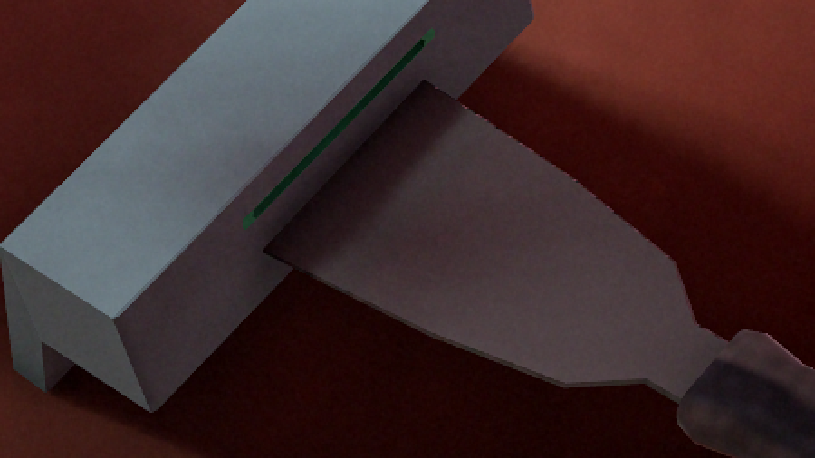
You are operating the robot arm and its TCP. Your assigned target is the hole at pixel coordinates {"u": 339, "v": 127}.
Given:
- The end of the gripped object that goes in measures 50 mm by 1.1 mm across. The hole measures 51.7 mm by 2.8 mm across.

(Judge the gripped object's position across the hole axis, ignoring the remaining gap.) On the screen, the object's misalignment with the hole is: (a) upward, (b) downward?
(b) downward
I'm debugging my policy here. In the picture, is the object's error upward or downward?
Downward
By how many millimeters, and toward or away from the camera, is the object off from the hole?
6.3 mm away from the camera.
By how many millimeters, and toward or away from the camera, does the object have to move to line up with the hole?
6.3 mm toward the camera.
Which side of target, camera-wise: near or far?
Far.
